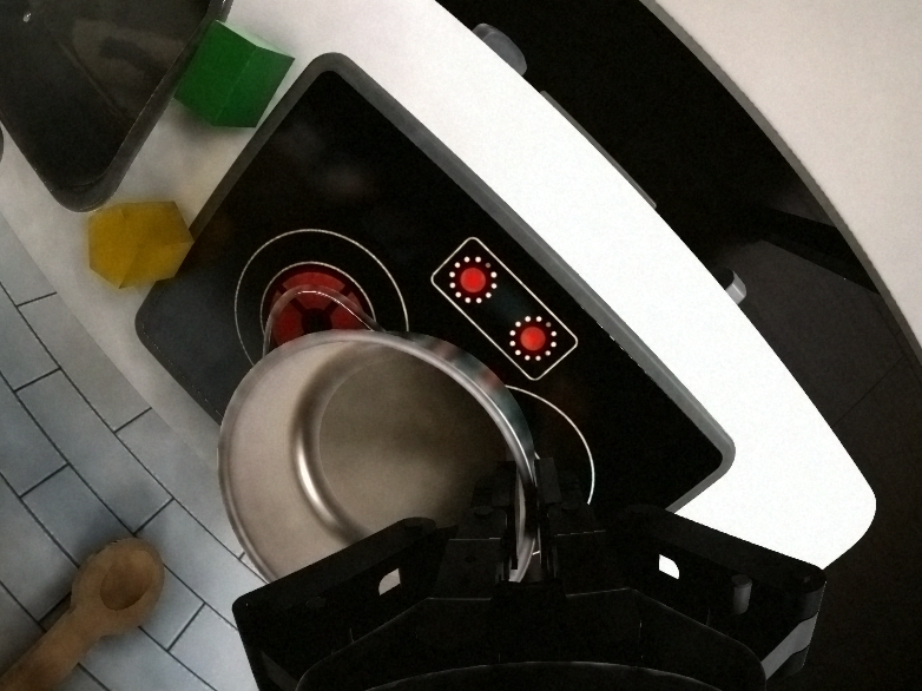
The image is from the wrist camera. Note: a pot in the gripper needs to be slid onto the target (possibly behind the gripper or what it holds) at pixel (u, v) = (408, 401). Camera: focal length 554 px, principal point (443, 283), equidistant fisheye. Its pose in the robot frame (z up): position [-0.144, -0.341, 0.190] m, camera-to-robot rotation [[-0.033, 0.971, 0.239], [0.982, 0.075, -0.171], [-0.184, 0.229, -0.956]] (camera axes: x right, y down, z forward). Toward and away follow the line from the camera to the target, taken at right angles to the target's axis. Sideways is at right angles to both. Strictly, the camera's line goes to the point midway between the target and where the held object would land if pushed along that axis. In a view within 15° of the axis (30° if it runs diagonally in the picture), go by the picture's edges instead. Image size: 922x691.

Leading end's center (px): (408, 456)
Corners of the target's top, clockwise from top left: (326, 63), (728, 460), (473, 630), (139, 328)
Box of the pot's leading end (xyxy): [306, 343, 523, 556]
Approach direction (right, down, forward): [0.18, -0.23, 0.96]
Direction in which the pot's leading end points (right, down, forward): [0.26, -0.03, 0.97]
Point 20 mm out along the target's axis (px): (397, 420)
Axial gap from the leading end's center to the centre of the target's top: 3.17 cm
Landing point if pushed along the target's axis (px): (424, 423)
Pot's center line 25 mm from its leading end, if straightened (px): (392, 488)
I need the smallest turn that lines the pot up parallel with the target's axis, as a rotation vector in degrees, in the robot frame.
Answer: [-5, 11, 0]
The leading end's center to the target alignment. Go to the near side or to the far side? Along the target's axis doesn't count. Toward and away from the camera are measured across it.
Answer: Near side
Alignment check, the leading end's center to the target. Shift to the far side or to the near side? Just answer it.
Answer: Near side
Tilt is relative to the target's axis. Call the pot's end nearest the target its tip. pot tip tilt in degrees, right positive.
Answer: 9
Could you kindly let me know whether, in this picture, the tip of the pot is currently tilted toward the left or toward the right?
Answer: The tip is tilted toward the right.
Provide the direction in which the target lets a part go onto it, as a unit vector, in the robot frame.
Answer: [0.00, 0.00, -1.00]
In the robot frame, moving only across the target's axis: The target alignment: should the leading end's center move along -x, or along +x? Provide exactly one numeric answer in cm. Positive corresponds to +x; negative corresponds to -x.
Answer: -1.08
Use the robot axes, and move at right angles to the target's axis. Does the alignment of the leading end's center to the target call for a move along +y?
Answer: No
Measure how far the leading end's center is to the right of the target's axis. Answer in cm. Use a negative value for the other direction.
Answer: 1.15
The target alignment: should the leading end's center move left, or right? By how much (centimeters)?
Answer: 1.15 cm left
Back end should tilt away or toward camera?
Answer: away
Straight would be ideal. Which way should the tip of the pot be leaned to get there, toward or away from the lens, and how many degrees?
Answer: Toward the lens, 8°
